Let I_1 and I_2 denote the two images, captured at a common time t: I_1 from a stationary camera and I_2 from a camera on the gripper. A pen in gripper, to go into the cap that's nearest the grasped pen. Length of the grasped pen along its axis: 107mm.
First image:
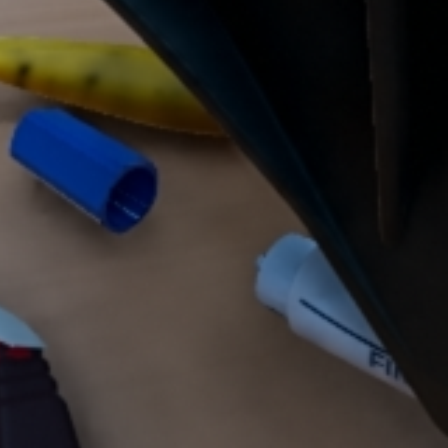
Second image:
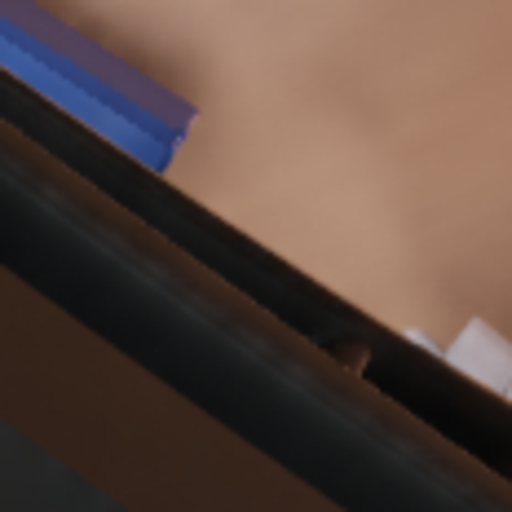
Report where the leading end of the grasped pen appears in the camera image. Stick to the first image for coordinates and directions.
(258, 260)
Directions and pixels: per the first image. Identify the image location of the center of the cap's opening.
(130, 198)
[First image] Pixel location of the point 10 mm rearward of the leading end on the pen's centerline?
(303, 281)
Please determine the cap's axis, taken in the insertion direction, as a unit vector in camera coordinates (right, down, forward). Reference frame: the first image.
[-0.71, -0.47, 0.53]
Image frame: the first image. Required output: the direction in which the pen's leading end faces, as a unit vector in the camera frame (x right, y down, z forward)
[-0.68, -0.34, 0.65]
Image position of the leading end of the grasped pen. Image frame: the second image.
(398, 334)
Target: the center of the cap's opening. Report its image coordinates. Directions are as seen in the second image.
(157, 175)
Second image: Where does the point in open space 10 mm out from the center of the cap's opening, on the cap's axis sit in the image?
(231, 225)
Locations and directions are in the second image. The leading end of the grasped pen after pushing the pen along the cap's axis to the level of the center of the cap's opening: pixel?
(156, 173)
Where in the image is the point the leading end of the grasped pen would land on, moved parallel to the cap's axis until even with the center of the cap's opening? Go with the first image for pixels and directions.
(136, 184)
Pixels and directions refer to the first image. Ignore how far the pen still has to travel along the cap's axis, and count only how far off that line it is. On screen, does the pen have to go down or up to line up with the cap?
Down
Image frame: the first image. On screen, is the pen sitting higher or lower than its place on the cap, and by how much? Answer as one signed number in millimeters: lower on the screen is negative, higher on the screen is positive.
+3.1 mm
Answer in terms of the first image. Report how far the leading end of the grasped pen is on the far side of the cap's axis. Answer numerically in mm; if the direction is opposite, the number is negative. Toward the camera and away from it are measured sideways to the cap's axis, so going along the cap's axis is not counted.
-1.0
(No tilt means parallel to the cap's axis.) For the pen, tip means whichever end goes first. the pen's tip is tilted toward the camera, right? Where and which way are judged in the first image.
no
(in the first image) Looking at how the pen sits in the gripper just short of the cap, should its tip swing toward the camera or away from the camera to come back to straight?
Its tip should swing 8° toward the camera.
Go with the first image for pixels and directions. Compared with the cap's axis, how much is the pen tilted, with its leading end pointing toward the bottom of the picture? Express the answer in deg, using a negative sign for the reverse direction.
6
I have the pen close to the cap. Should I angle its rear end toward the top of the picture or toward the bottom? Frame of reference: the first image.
Bottom
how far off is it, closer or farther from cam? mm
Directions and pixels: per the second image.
closer, 3.2 mm
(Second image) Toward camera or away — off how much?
3.2 mm toward the camera.
